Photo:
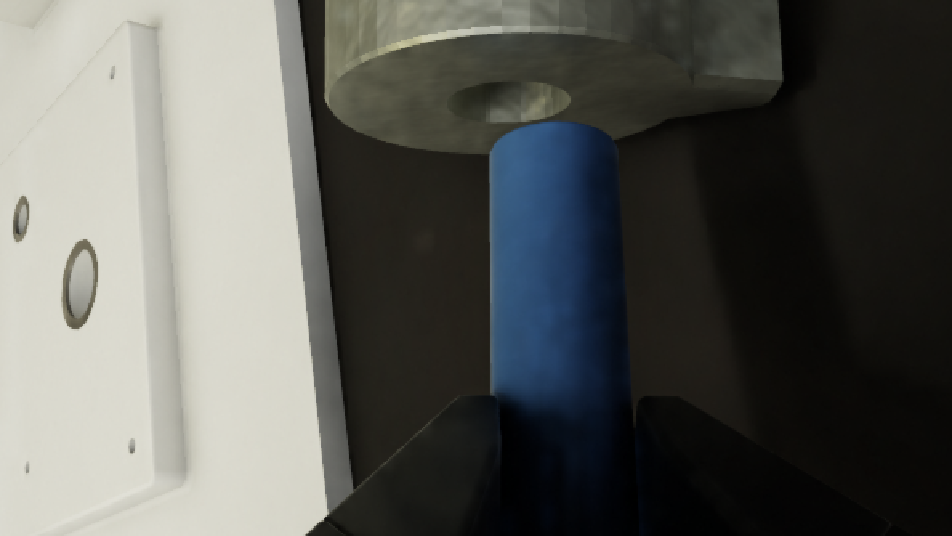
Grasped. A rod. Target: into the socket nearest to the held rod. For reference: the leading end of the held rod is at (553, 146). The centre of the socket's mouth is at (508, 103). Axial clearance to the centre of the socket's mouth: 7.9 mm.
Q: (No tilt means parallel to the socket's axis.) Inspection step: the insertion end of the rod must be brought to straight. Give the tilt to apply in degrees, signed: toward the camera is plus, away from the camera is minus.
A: 13°
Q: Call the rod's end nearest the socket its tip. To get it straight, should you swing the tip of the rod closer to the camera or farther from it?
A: closer
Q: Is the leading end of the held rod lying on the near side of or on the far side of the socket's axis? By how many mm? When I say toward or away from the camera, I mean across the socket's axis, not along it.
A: 7.4 mm to the near side
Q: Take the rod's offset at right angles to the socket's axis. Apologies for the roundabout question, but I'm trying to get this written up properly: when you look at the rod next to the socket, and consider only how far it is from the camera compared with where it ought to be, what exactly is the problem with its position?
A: It's too close to the camera
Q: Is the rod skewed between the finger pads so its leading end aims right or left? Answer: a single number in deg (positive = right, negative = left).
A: 0
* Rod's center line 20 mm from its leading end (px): (558, 309)
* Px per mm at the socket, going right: 8.2
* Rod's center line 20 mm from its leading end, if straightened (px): (557, 319)
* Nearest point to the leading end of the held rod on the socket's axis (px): (509, 165)
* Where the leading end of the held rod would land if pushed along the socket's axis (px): (551, 80)
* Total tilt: 13°
